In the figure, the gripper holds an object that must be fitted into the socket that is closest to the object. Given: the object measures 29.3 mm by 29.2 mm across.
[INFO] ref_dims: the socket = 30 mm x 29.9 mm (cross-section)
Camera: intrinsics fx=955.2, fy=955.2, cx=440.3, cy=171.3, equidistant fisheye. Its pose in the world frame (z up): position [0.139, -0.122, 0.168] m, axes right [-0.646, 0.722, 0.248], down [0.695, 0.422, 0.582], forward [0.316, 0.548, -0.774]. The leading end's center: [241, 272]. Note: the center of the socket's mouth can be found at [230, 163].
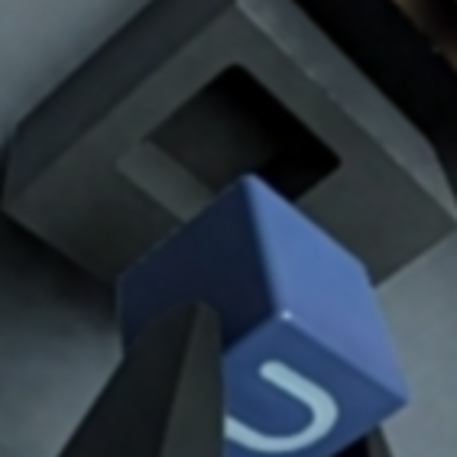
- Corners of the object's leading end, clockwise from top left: [110, 280], [248, 167], [367, 264], [237, 360]
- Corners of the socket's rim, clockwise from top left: [111, 164], [235, 59], [346, 162], [226, 254]
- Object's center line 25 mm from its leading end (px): [268, 393]
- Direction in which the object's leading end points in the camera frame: [-0.30, -0.60, 0.74]
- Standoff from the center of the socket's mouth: 26.7 mm
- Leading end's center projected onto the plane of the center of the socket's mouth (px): [228, 173]
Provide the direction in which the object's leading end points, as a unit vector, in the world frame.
[0.01, -0.06, -1.00]
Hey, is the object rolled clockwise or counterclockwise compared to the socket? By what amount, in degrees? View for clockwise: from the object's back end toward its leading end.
Clockwise, 0.4 degrees
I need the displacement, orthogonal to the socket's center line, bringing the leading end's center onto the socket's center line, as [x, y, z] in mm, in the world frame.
[-2.0, -1.0, 0.0]
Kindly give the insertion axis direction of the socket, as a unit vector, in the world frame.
[0.00, 0.00, -1.00]
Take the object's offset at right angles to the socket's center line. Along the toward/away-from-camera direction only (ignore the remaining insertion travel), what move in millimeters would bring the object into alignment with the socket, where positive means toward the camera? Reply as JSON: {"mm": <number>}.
{"mm": 2.2}
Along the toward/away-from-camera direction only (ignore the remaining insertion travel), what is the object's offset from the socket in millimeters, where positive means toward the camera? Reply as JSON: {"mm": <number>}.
{"mm": -2.2}
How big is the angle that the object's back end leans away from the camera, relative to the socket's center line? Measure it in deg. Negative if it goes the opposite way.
1.6
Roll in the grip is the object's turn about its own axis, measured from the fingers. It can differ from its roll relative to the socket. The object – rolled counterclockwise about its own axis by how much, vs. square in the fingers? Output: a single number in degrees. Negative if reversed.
-1.6
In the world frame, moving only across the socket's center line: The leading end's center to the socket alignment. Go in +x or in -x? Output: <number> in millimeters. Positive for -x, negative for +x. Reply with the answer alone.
2.0
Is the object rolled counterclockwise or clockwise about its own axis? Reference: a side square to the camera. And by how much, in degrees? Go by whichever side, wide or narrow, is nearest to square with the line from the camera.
Counterclockwise, 33.5 degrees
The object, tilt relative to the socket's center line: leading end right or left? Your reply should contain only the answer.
Left
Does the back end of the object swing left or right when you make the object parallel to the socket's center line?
Left
